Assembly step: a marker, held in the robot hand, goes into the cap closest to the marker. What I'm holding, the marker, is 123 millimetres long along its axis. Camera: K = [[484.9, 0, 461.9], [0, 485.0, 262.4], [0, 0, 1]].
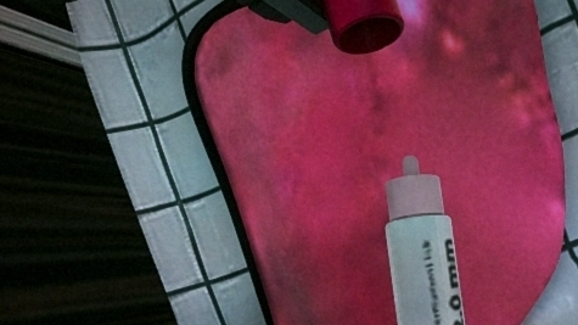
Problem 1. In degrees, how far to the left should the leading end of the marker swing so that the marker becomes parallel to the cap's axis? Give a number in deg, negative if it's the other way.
10
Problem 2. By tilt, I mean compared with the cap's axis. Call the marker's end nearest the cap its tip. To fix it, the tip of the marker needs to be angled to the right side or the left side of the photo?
It needs to be angled to the left side.
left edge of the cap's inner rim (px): [339, 45]
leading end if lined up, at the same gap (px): [407, 150]
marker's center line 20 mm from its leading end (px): [420, 241]
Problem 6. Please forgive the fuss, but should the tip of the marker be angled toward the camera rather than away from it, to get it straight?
Yes
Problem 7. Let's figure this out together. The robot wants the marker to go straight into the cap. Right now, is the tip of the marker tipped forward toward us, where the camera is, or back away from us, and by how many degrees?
Back away from us, 2 degrees.
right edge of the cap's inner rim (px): [400, 26]
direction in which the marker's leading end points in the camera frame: [-0.14, -0.99, 0.04]
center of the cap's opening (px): [370, 36]
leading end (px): [409, 155]
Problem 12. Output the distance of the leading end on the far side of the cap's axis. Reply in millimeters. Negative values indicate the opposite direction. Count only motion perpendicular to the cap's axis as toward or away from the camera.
4.5
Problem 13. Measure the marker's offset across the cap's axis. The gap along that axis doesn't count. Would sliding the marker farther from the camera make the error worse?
Yes
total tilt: 10°
